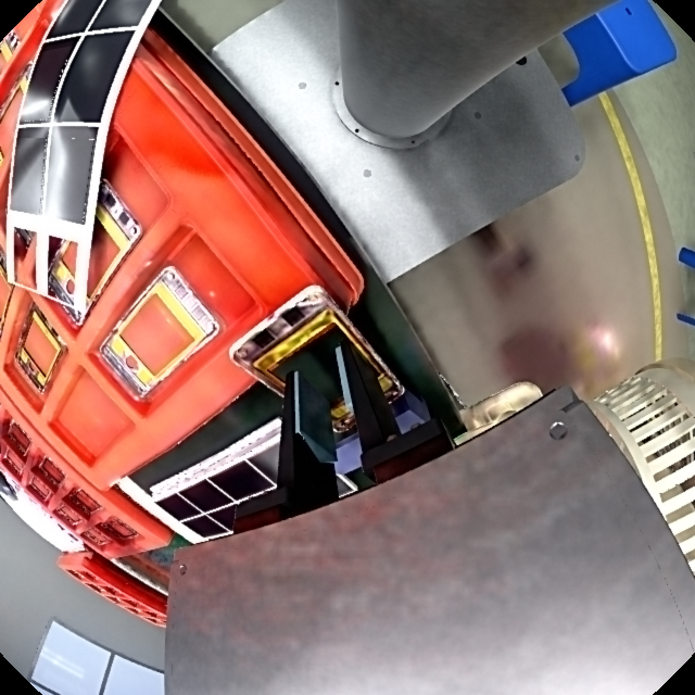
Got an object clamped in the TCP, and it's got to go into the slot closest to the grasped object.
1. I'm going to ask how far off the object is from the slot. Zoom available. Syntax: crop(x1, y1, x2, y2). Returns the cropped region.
crop(180, 230, 480, 530)
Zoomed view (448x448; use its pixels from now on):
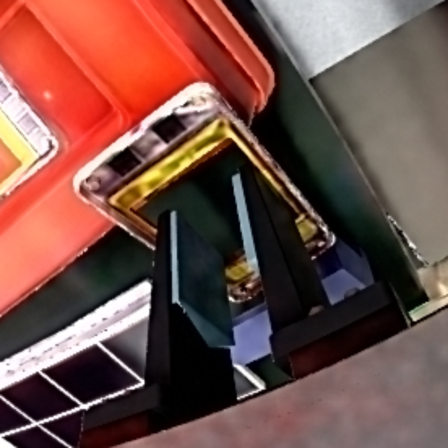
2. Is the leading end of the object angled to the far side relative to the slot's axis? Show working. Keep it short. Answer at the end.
Leading end at (285, 270)
50 mm back along its center line: (220, 213)
If it were straight, that would be at (210, 221)
The difference has a component of 4.7 px to the near side
At about 2.1 px/mm, that's 4.7 / 2.1 = 2.2 mm
Its back end leans asin(2.2 / 50) = 3° that way, so its leading end points to the far side
So: Yes
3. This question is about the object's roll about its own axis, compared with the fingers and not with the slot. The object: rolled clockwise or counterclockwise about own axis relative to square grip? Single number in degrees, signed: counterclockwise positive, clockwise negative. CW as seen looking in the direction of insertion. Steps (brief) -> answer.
Across its leading end, its midline runs from (240, 299) to (333, 240)
Square in the fingers, that would run from (238, 294) to (335, 244)
So it's rolled about 6° counterclockwise
So: +6
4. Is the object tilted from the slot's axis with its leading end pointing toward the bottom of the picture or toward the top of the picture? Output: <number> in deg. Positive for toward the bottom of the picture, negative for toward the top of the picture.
+5
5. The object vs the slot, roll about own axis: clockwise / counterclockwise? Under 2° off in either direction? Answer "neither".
Counterclockwise
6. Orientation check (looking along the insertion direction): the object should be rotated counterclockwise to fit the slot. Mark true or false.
False
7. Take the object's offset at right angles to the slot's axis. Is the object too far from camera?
No
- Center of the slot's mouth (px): (255, 296)
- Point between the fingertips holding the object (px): (227, 219)
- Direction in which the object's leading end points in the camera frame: [0.48, 0.52, 0.70]
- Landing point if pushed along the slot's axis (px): (297, 278)
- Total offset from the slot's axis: 21.4 mm
